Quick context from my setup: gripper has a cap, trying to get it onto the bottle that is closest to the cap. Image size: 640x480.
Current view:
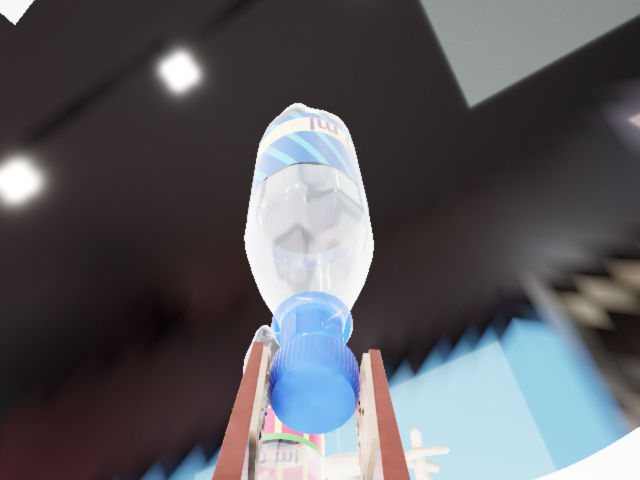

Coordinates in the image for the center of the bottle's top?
x=313, y=354

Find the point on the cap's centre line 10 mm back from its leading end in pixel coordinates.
x=313, y=389

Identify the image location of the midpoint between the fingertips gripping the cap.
x=314, y=375

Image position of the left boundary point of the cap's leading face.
x=270, y=371

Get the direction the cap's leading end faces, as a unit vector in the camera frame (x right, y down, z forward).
[0.02, -0.40, 0.92]

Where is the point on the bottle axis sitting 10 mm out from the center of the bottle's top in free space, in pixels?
x=313, y=373

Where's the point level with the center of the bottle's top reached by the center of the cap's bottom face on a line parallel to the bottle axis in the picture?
x=313, y=348

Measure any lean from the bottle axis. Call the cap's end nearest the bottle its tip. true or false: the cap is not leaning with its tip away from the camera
false

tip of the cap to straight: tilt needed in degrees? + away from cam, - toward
-7°

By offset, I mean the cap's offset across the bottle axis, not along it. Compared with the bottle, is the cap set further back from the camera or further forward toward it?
Further forward
